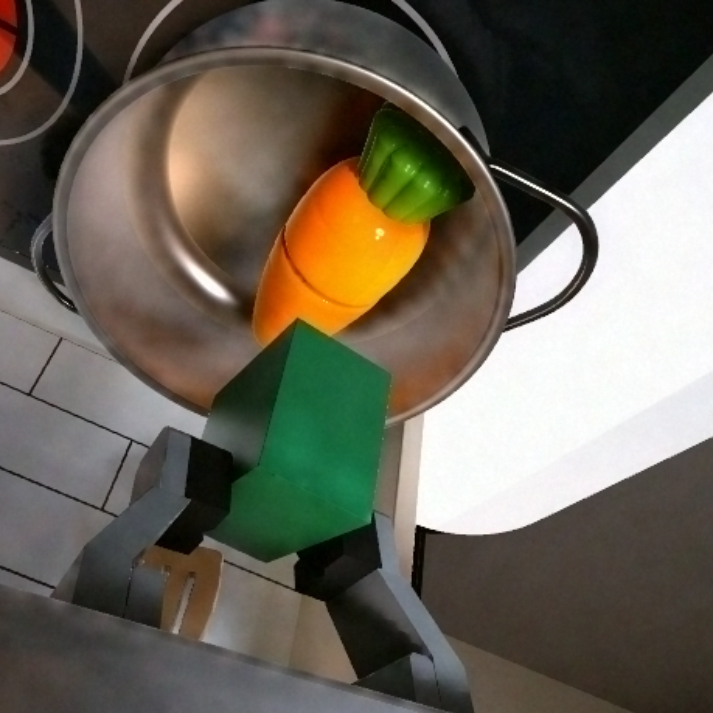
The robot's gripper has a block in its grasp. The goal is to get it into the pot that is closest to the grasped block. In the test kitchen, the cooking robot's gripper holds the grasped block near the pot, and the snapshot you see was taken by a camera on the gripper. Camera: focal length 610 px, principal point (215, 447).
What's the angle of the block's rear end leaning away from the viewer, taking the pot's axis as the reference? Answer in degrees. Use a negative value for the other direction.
+4
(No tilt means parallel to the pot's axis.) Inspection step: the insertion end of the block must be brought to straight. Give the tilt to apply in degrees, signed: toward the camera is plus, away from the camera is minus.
-4°
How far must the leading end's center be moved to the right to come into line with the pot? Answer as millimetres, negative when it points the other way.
-13.4
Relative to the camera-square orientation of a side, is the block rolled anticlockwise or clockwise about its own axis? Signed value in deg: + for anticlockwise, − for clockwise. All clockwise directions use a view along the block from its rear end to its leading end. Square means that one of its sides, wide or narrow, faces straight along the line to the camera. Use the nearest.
-26
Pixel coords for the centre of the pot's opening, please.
(266, 299)
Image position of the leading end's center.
(296, 385)
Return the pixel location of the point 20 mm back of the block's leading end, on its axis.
(279, 454)
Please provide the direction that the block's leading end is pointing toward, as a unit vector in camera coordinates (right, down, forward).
[0.26, -0.83, 0.50]
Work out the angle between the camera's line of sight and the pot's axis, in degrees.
42
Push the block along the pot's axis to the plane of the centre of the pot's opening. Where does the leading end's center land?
(315, 309)
